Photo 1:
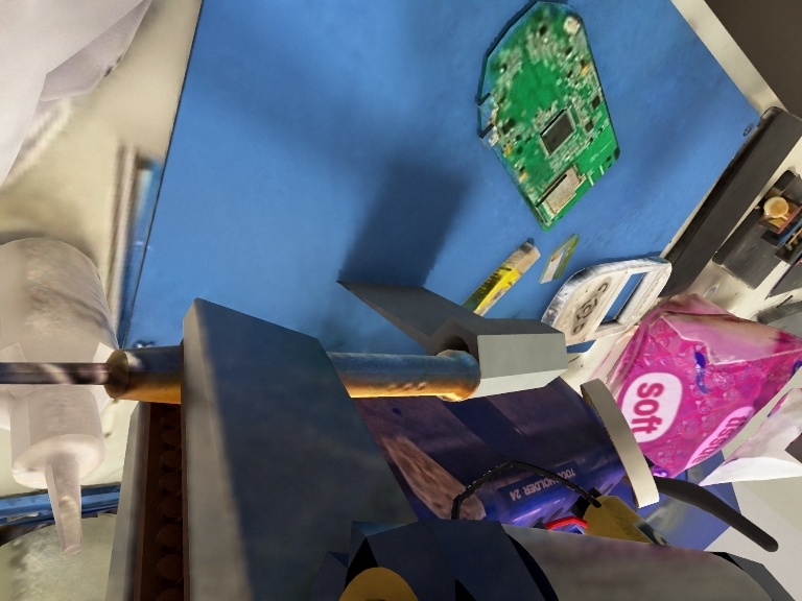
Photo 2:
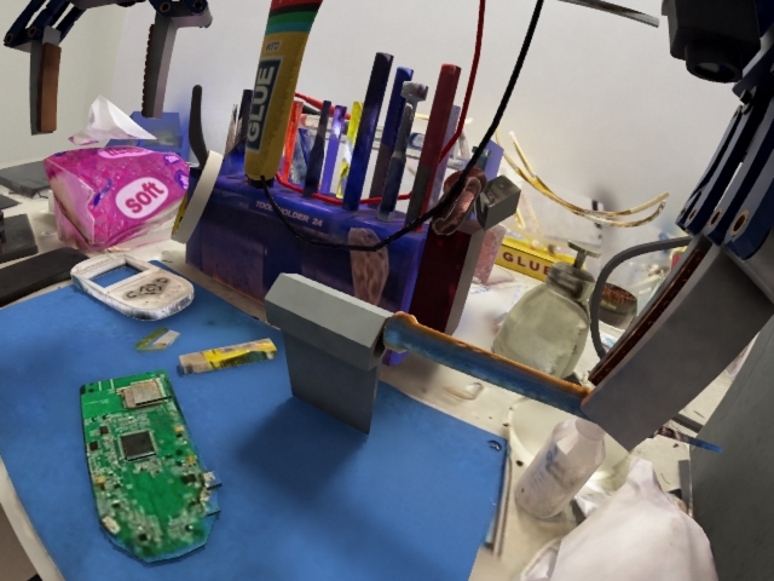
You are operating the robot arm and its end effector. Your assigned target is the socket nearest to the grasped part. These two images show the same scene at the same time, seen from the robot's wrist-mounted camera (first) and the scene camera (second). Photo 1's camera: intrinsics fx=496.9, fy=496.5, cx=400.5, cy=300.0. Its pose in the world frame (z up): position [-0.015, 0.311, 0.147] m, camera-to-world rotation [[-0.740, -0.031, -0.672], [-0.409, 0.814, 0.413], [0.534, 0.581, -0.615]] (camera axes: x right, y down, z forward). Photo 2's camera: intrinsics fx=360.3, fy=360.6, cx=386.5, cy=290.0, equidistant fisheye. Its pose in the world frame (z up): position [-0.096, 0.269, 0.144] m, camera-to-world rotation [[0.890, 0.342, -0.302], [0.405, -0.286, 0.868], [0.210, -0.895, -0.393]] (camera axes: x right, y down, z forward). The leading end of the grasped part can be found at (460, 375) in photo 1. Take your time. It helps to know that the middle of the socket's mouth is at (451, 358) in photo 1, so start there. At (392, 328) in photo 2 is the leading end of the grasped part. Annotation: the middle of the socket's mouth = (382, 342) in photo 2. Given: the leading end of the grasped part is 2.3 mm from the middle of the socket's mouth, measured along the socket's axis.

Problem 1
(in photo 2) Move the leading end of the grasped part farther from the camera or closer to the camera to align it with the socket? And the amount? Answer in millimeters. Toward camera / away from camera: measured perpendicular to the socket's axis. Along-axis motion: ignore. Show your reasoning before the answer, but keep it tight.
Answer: Photo 2: leading end at (392, 328), socket at (382, 342)
Photo 1: leading end at (460, 375), socket at (451, 358)
Let g be the gap along the axis, d the offset away from photo 2's camera, and s the offset downward in photo 2
s ≈ -6.3 mm
In photo 2 it looks 1.2 mm out along the axis: 0.97 g + 0.26 d + 0.01 s = 1.2
In photo 1 it looks -2.2 mm out along the axis: 0.67 g + 0.72 d + 0.19 s = -2.2
Solving: g = 2.2 mm, d = -3.5 mm
Final answer: Farther, 3.5 mm
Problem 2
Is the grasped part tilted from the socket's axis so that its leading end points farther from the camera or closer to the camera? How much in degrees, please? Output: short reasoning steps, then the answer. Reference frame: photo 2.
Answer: If it were straight, the grasped part would be seen about 75° from end-on
It's seen about 61° from end-on
Its rear end leans 75 - 61 = 14° closer to the camera, so its leading end points farther from the camera
Final answer: Farther, 14 deg
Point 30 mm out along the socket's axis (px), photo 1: (377, 364)
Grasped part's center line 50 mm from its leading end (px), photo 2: (516, 377)
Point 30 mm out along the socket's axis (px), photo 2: (453, 372)
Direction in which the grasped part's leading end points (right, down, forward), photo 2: [-0.81, -0.28, 0.52]
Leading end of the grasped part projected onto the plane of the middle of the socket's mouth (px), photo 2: (386, 326)
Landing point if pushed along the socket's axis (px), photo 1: (465, 374)
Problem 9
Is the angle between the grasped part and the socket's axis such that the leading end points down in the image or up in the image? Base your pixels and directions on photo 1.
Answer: Down
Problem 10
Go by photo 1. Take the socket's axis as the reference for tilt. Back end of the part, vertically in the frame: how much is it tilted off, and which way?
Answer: 3°, up
